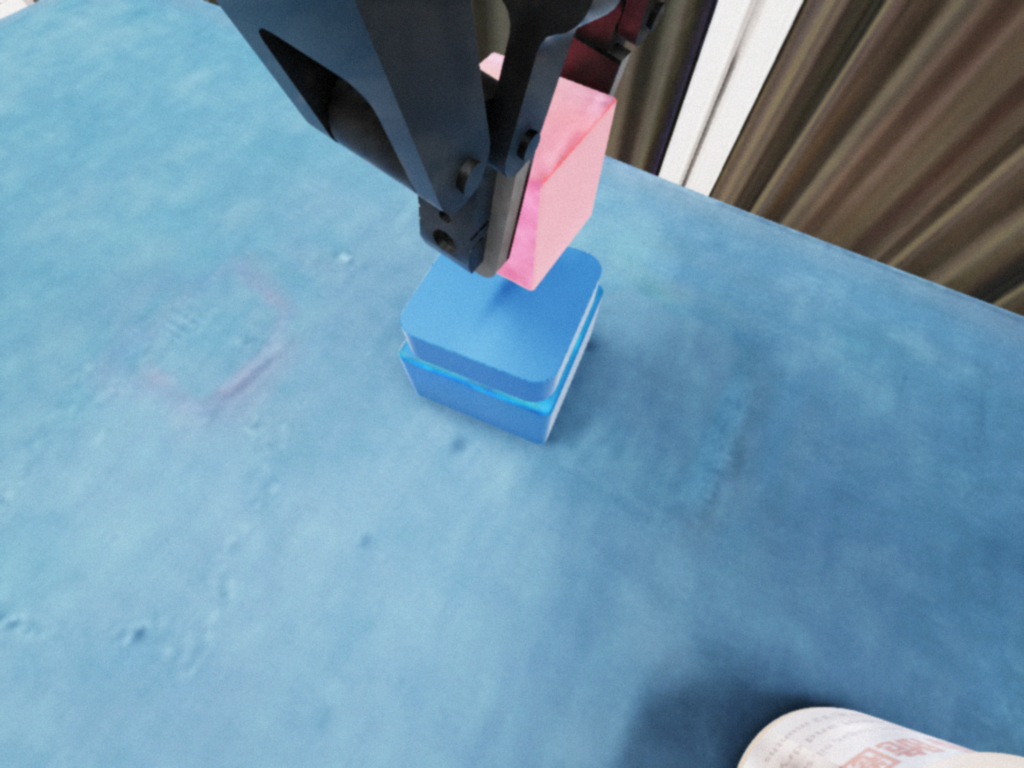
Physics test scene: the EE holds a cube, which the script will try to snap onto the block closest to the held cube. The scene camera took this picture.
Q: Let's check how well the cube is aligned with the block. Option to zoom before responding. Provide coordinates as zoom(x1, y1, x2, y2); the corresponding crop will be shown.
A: zoom(260, 20, 710, 470)
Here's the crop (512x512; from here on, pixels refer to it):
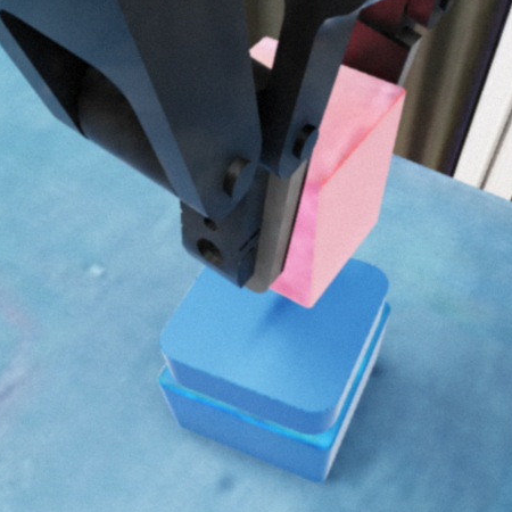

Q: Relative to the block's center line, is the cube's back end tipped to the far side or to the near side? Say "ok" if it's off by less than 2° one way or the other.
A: ok

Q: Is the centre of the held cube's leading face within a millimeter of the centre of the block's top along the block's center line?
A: No

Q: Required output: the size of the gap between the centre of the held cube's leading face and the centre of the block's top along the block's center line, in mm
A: 32 mm

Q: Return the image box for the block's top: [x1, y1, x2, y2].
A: [147, 218, 396, 421]

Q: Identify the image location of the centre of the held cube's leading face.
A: (287, 236)

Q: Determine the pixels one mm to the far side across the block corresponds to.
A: 2.5

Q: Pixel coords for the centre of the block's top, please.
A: (277, 308)

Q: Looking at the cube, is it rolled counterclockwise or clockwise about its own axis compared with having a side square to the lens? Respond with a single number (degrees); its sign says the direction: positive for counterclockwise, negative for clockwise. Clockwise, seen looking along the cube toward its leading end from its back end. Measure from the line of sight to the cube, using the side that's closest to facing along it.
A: -31

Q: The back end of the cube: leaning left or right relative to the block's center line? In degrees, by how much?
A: Right, 1°

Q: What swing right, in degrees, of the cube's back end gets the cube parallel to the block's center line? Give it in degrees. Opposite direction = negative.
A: -1

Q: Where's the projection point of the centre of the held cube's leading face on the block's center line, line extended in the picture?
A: (275, 233)

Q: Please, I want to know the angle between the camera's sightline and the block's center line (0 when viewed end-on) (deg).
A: 37°

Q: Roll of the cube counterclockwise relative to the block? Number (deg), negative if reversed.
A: -9

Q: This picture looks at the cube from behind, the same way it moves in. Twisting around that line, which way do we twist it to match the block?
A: Counterclockwise.

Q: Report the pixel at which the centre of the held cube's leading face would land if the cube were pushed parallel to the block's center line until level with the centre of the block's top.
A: (287, 311)
